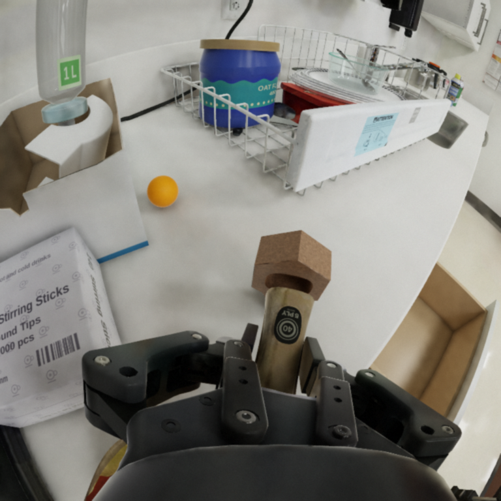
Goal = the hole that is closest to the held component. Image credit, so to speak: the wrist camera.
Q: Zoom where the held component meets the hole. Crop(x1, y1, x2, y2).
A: crop(200, 240, 390, 430)
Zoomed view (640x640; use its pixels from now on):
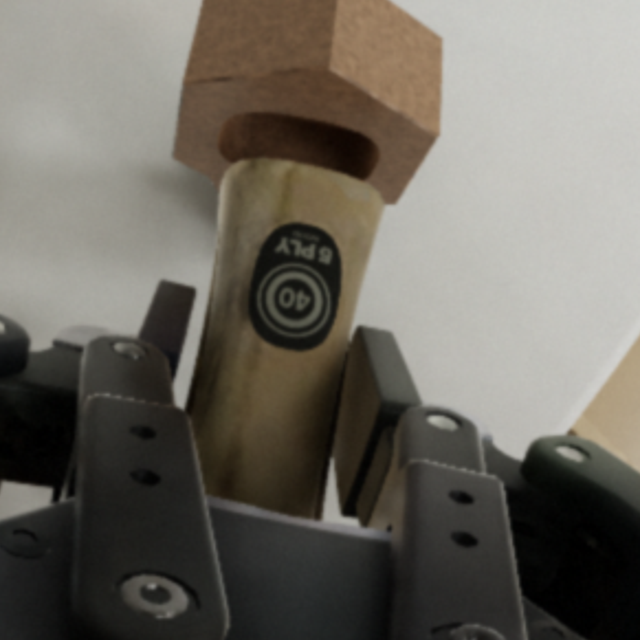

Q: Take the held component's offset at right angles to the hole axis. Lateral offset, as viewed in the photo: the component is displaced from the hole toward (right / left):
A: Right

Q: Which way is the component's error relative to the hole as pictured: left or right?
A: Right

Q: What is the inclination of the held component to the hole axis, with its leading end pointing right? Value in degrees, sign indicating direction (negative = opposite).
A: +2.4

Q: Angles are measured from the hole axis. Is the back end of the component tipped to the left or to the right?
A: left

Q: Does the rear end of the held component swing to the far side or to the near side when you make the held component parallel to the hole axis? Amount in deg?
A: 7.8° to the far side

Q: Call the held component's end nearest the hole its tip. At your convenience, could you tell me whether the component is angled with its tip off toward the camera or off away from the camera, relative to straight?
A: Away

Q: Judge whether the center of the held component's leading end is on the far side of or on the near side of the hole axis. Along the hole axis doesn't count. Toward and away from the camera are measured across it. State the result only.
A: near side

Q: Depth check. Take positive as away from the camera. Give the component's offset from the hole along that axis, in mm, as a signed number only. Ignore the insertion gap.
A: -4.7

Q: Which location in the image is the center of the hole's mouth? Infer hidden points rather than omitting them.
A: (298, 149)

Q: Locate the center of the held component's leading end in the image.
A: (303, 195)

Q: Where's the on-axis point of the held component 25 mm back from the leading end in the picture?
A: (282, 298)

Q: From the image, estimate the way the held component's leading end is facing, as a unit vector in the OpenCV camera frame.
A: [0.25, -0.67, 0.69]

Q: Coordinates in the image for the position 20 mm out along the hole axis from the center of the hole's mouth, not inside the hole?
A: (285, 230)

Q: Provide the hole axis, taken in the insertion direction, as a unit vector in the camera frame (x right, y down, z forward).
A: [0.21, -0.77, 0.60]

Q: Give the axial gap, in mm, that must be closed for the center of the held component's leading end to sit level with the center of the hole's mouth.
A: 13.5 mm

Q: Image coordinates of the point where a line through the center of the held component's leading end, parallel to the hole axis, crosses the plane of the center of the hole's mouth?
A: (311, 140)

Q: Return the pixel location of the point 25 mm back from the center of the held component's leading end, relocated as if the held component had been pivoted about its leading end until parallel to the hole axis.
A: (286, 306)

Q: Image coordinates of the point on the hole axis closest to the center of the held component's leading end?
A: (290, 203)

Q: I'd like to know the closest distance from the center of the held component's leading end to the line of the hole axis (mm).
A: 5.3
